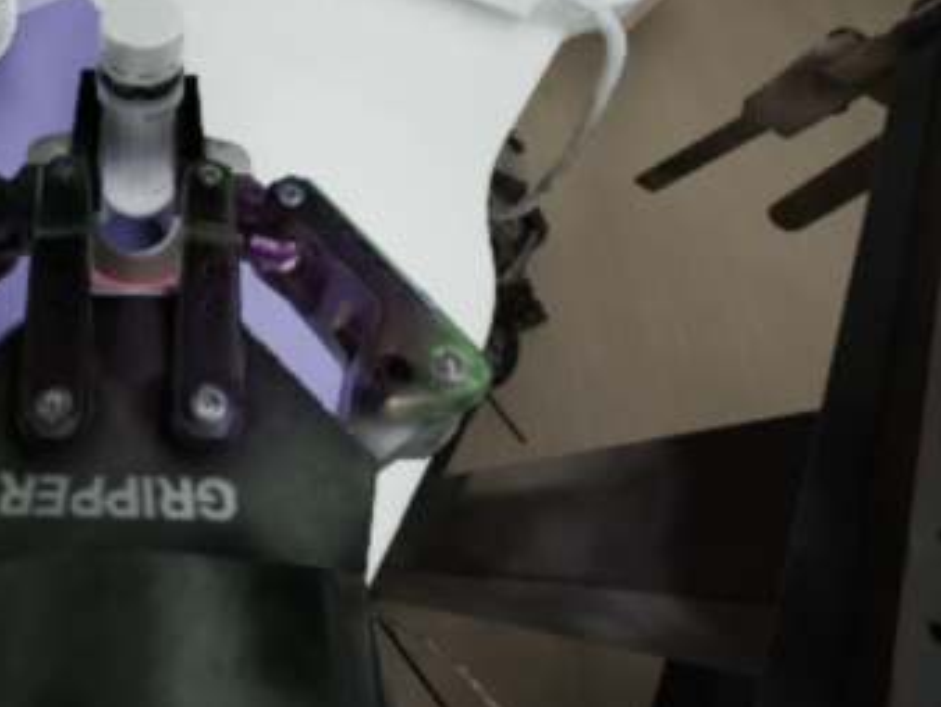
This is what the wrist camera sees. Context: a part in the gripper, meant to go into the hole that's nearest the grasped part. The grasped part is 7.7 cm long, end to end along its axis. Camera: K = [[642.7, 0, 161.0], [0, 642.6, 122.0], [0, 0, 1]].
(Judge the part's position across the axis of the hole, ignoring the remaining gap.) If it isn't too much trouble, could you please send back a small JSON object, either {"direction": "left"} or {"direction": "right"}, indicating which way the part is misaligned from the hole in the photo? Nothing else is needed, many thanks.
{"direction": "left"}
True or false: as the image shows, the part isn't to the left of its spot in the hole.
False
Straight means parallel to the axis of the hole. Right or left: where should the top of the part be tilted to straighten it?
right
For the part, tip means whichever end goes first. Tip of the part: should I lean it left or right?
Left.
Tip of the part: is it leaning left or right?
Right.
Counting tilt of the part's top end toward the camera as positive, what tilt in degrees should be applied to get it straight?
6°
